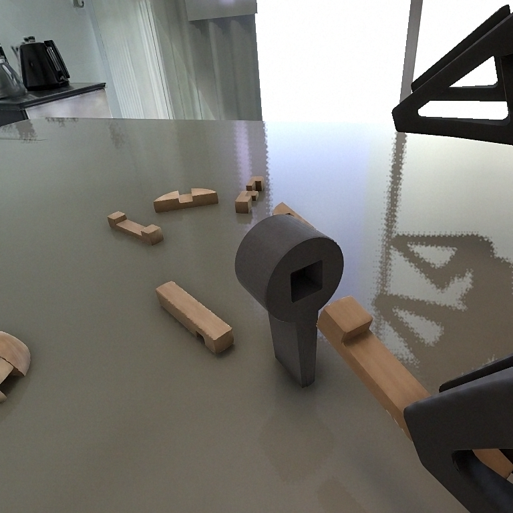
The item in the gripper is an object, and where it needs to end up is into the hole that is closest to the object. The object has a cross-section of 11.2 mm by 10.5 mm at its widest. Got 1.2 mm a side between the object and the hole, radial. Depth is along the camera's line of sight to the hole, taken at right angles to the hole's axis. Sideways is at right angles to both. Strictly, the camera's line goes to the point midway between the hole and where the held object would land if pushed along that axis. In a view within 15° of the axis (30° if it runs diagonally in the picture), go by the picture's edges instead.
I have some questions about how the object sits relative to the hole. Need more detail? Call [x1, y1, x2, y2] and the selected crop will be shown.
[200, 220, 410, 430]
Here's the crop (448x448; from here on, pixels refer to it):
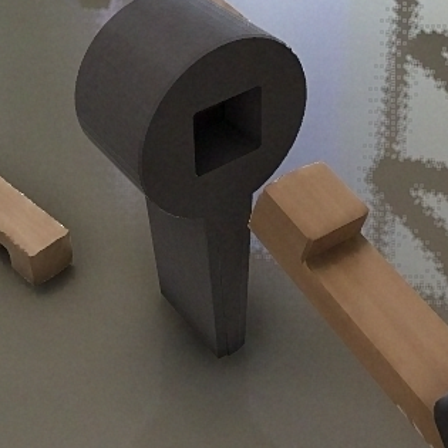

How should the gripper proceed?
Swing the object's back end 9 degrees toward the top of the picture and 11 degrees to the near side, pivoting on its leading end. Turn it 3 degrees counterclockwise, as seen from its back end. Shift the object 2.0 mm toward the top of the picture and 1.5 mm to the far side. Then guide it straight in.

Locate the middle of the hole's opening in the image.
[228, 131]

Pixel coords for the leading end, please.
[280, 188]

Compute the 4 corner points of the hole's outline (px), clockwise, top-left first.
[192, 114], [261, 84], [261, 147], [195, 178]

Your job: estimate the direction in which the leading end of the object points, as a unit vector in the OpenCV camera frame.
[-0.51, -0.62, 0.60]

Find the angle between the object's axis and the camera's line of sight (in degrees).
66 degrees

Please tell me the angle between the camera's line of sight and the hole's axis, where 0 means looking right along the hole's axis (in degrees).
50 degrees

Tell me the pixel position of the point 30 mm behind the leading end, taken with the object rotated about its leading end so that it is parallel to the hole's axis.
[443, 320]
